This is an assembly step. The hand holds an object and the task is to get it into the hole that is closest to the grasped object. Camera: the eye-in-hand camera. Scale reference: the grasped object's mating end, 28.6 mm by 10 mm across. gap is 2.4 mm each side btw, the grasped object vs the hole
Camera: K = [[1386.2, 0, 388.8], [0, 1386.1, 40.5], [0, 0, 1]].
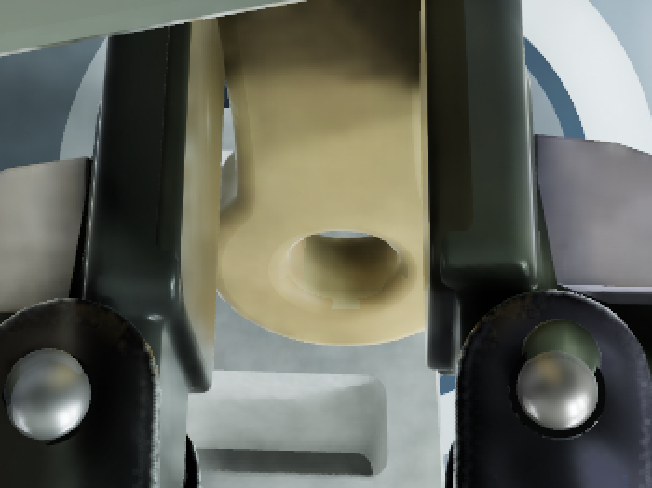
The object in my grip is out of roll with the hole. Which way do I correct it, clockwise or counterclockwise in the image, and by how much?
Counterclockwise, by 2°.

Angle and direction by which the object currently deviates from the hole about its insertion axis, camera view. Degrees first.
2° clockwise

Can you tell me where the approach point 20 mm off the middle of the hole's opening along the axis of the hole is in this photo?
(265, 331)

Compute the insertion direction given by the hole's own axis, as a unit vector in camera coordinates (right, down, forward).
[-0.10, 0.72, 0.68]

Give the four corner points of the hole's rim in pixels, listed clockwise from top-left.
(134, 367), (386, 376), (388, 476), (121, 469)

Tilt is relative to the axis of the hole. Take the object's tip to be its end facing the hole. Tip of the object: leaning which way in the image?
Right

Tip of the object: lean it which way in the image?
Left

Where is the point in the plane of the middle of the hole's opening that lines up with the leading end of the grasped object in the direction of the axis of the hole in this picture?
(329, 460)

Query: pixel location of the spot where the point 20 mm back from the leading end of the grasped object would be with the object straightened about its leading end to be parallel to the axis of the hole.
(366, 199)

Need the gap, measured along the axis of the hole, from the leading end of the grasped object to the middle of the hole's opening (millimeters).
31

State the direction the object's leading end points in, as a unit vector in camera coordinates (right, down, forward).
[0.03, 0.72, 0.69]

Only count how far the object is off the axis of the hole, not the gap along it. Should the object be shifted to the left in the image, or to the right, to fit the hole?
It should be shifted to the left.

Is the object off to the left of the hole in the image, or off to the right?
It's off to the right.

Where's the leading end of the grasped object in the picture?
(350, 314)

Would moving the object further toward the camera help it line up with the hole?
No

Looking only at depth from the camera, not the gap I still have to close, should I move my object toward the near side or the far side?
Toward the far side.

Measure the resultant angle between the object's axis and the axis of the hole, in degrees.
7
